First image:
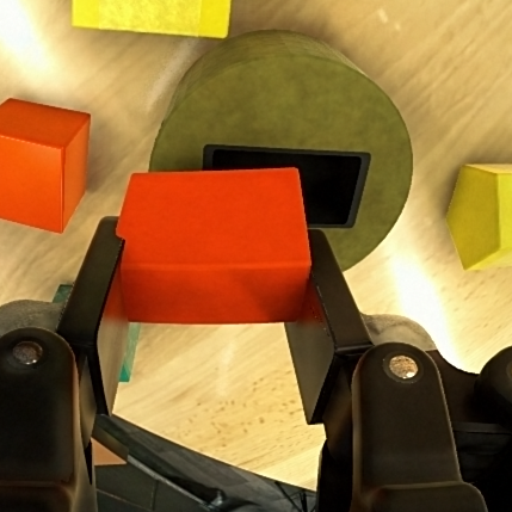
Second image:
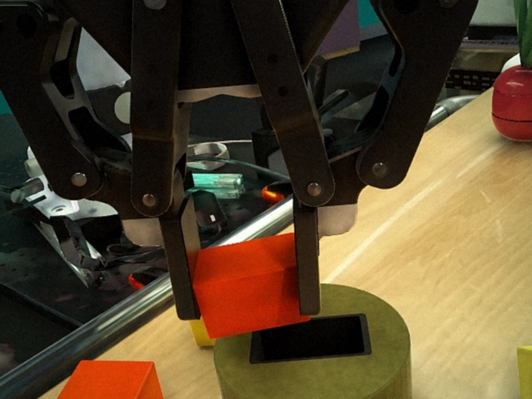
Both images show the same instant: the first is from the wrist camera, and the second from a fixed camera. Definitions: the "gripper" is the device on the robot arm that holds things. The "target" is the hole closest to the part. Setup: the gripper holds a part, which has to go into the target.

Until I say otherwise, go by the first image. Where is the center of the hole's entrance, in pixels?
(284, 189)
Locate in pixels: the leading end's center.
(216, 197)
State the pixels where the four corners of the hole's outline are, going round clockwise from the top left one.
(212, 149), (362, 156), (347, 224), (208, 219)
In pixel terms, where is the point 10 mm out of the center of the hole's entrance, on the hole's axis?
(289, 210)
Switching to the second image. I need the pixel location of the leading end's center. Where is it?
(257, 310)
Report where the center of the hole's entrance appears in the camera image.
(309, 337)
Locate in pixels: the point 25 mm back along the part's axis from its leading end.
(247, 265)
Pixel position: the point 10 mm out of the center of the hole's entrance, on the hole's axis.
(306, 315)
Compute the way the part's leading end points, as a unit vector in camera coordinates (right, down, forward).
[0.13, 0.73, 0.67]
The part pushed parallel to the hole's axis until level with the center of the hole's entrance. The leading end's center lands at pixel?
(262, 335)
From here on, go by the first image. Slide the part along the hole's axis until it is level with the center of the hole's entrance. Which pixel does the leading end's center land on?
(217, 174)
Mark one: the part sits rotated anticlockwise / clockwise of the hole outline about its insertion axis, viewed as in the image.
anticlockwise
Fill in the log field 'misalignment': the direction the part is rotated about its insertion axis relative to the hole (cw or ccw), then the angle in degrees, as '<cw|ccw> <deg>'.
ccw 7.2
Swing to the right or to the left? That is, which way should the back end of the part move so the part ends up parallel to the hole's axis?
Right
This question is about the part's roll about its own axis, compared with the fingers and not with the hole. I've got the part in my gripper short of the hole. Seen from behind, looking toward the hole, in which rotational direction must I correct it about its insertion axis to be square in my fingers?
Clockwise
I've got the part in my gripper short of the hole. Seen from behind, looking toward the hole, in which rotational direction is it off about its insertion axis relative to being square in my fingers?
Counter-clockwise
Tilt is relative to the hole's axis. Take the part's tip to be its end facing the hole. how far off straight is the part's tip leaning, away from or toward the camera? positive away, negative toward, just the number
-16.9°
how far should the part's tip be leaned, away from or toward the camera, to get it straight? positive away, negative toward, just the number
+16.9°
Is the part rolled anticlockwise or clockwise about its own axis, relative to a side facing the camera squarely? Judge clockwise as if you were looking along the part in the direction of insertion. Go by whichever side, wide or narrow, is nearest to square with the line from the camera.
Anticlockwise
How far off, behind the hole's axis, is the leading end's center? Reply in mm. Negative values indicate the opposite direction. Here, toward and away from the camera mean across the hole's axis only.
-6.6
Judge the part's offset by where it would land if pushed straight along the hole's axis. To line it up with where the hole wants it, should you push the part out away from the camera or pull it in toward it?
Push out
